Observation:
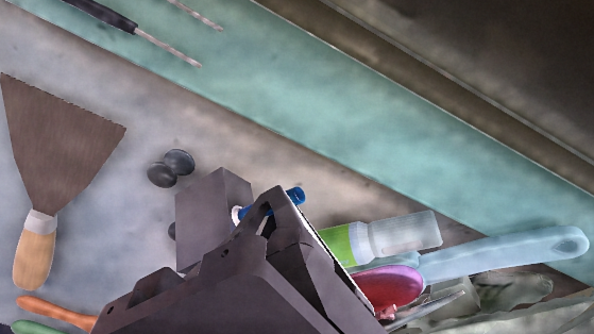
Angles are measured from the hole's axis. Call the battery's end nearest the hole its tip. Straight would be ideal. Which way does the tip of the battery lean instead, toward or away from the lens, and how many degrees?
Away from the lens, 8°

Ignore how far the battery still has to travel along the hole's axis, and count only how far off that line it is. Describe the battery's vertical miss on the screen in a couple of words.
Too far up

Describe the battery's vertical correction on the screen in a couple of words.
Move it down

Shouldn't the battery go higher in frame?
No

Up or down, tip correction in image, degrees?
Down 5°

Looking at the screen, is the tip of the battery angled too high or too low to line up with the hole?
Too high

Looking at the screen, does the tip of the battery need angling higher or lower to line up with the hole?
Lower
